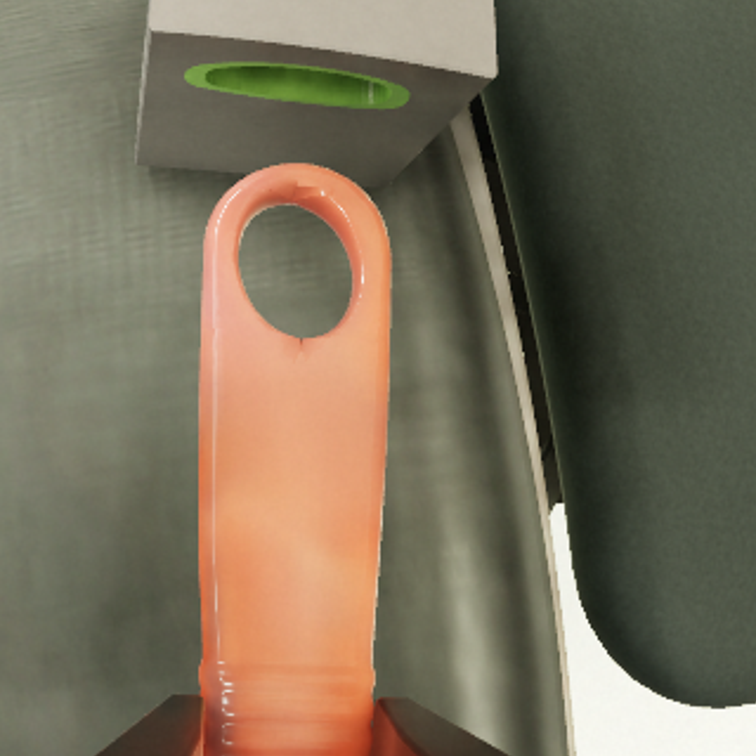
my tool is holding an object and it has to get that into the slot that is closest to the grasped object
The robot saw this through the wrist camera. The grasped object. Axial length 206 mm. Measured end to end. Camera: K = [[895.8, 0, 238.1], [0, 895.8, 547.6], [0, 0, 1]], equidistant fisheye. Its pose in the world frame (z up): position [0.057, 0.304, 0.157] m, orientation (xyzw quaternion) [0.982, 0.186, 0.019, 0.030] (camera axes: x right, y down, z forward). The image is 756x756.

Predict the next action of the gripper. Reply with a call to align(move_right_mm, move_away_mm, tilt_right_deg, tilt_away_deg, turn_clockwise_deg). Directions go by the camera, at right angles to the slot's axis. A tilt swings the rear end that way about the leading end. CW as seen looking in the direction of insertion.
align(-0.3, 3.8, -3, 4, 0)
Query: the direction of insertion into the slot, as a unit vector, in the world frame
[-0.32, 0.95, 0.00]
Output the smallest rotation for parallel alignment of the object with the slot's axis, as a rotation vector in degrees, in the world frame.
[4, 1, -3]
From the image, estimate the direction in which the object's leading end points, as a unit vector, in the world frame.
[-0.36, 0.93, -0.08]
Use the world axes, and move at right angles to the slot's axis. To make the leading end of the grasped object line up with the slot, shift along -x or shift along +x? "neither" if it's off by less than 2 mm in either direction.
neither
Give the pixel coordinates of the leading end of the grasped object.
(298, 169)
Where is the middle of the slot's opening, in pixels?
(299, 84)
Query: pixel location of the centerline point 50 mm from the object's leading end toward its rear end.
(303, 551)
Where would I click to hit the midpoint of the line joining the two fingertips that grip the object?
(277, 736)
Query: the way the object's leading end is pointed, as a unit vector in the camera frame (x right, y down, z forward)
[0.00, -1.00, 0.01]
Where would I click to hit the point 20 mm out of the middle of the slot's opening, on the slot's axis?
(294, 215)
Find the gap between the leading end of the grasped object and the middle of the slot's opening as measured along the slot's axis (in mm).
15 mm
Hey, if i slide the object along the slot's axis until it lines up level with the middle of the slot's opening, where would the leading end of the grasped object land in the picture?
(302, 72)
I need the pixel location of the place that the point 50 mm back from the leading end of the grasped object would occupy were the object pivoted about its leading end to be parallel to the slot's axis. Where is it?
(281, 550)
